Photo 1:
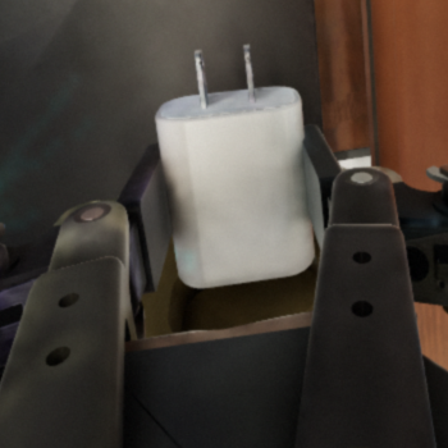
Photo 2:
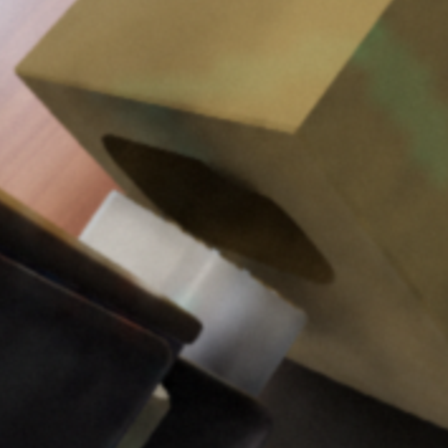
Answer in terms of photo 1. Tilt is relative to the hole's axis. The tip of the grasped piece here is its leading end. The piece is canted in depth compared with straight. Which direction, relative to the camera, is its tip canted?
Toward the camera
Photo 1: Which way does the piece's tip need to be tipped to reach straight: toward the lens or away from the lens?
Away from the lens, by 7.5°.
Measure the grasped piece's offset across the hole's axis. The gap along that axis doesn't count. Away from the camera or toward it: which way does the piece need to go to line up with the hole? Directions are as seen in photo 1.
toward
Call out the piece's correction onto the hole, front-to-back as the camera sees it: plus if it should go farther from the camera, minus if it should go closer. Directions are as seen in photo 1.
-5.2 mm
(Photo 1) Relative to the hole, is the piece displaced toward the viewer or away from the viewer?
Away from the viewer
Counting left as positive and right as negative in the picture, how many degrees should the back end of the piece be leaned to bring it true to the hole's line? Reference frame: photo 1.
8.2°
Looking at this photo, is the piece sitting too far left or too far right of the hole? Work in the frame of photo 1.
It's sitting too far right.
